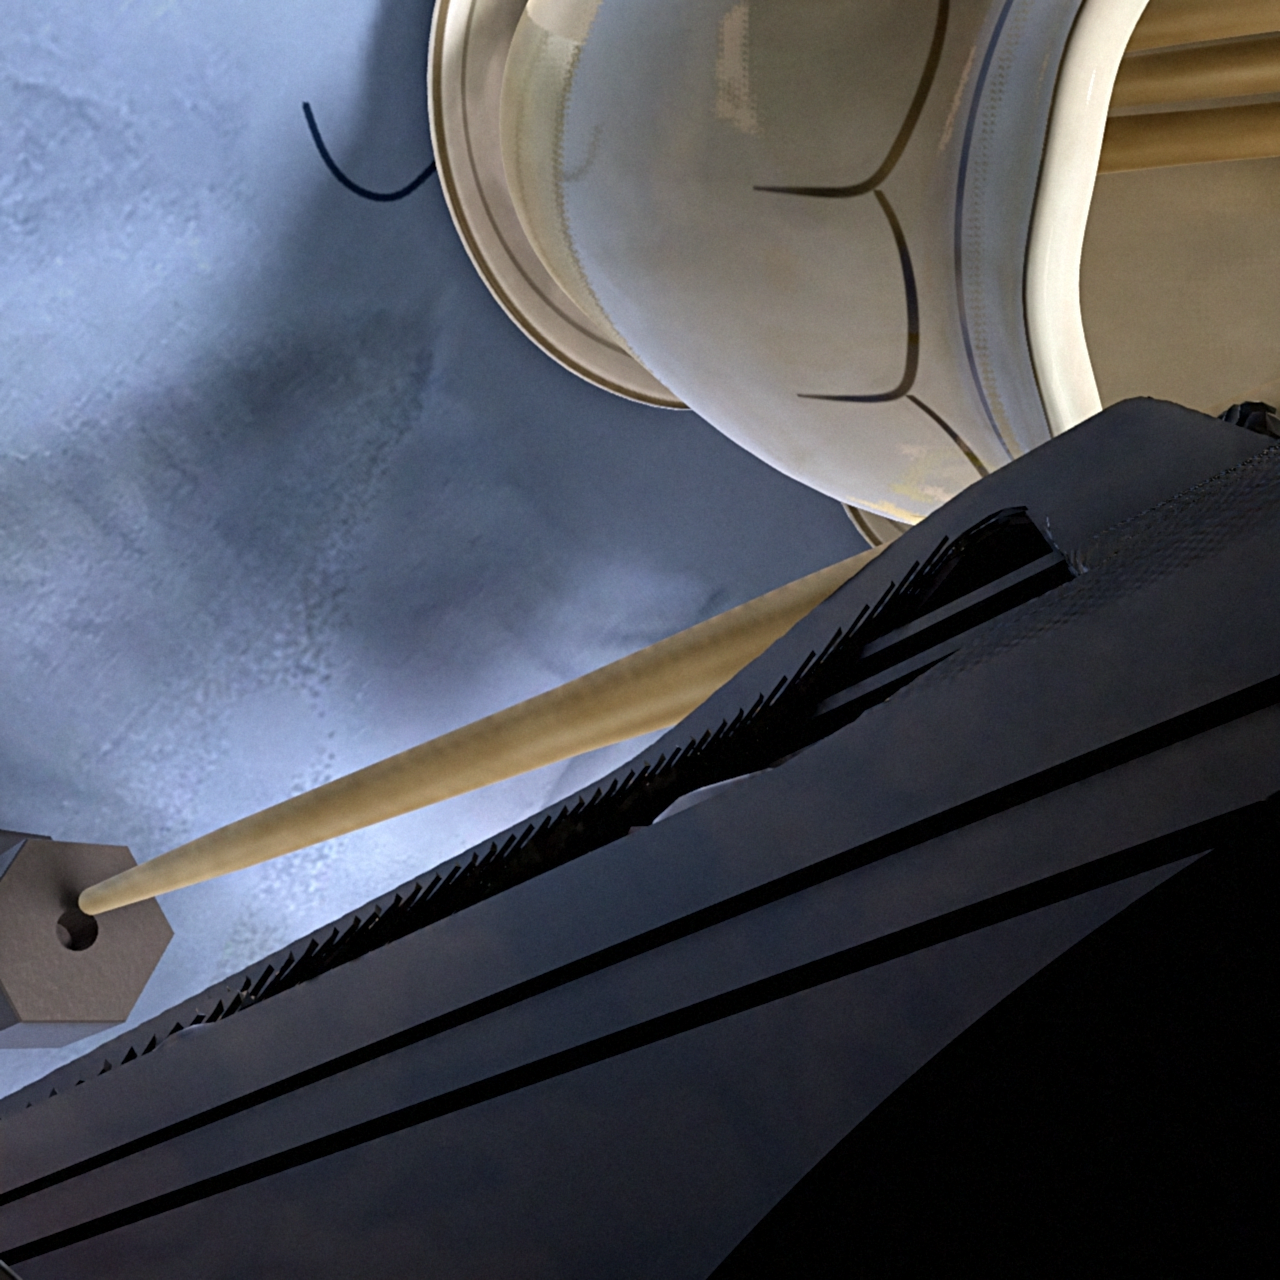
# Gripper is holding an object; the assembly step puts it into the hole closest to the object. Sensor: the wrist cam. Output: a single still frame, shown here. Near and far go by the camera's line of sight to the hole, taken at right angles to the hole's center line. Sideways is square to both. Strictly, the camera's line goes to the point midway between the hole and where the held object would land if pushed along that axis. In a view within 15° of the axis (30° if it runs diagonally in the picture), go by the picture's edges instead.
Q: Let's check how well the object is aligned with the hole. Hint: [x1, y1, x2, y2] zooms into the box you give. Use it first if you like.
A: [0, 820, 180, 1000]
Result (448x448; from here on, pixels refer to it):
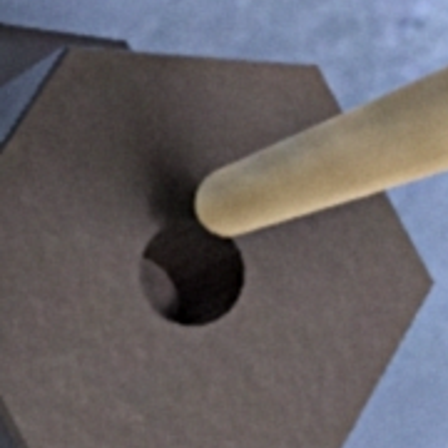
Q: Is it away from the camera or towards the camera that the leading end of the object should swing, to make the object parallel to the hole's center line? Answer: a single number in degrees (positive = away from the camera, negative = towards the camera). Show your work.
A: Leading end at (220, 205)
20 mm back along its center line: (350, 156)
If it were straight, that would be at (366, 126)
The difference has a component of 27.7 px towards the camera
At about 16.93 px/mm, that's 27.7 / 16.93 = 1.6 mm
Its tail end leans asin(1.6 / 20) = 5° that way, so its leading end points away from the camera
Answer: -5
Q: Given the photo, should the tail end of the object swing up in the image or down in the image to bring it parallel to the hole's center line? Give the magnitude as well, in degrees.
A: 3° up
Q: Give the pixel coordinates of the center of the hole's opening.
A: (192, 272)
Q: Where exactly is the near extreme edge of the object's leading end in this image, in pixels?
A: (190, 221)
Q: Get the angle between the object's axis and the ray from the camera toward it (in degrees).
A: 21
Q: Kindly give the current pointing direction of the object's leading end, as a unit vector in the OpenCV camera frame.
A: [-0.63, 0.26, 0.73]
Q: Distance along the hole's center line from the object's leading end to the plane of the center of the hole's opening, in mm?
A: 5.6 mm
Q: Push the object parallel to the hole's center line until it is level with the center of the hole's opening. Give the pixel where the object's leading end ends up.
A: (182, 225)
